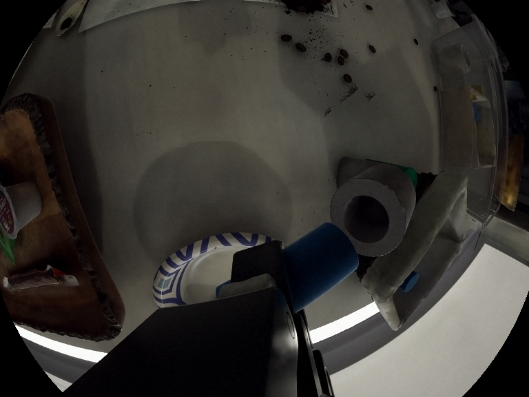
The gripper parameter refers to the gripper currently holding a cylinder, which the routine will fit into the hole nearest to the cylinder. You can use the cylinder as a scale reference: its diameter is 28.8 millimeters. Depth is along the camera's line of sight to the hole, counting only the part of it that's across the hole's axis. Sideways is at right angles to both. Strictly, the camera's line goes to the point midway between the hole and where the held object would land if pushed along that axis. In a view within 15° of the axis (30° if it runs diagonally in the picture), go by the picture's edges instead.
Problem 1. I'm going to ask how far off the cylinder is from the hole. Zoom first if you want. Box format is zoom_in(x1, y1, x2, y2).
zoom_in(260, 130, 440, 310)
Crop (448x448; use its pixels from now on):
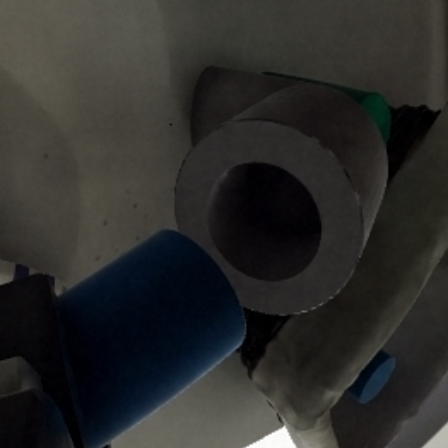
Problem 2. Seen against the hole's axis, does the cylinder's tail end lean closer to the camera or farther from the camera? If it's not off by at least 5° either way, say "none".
Farther
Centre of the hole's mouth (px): (261, 224)
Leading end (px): (197, 289)
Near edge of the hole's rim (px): (299, 180)
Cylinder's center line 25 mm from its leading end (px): (94, 361)
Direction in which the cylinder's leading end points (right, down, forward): [0.86, -0.47, 0.20]
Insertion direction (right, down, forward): [0.75, -0.31, 0.59]
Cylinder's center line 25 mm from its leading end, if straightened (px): (121, 360)
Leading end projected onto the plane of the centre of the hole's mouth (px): (261, 222)
